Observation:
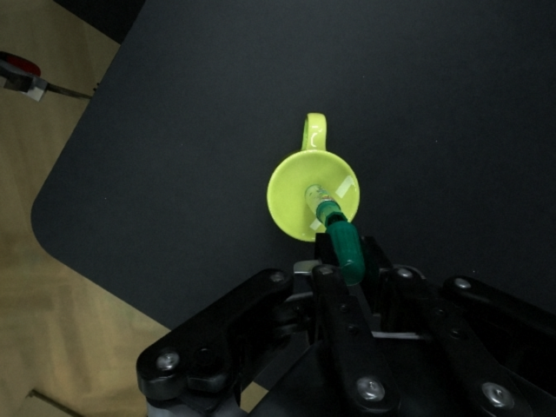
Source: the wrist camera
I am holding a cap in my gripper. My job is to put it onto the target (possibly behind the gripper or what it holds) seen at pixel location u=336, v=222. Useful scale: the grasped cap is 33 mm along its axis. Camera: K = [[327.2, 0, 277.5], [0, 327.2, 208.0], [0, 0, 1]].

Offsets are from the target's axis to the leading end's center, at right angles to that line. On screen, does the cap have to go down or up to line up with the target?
Up
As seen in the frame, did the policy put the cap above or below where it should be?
Below
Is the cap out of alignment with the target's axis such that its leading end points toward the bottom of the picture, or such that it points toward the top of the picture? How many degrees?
19° up
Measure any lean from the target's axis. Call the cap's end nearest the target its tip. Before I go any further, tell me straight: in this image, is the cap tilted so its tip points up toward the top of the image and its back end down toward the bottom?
Yes
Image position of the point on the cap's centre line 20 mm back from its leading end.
x=345, y=257
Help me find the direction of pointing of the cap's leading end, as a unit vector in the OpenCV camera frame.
[0.04, -0.49, 0.87]
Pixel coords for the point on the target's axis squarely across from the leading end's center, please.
x=338, y=225
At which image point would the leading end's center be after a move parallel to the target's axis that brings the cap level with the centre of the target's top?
x=338, y=231
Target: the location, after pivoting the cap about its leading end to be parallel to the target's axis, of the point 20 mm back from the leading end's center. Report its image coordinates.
x=347, y=245
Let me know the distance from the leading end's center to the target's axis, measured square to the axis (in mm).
5.2
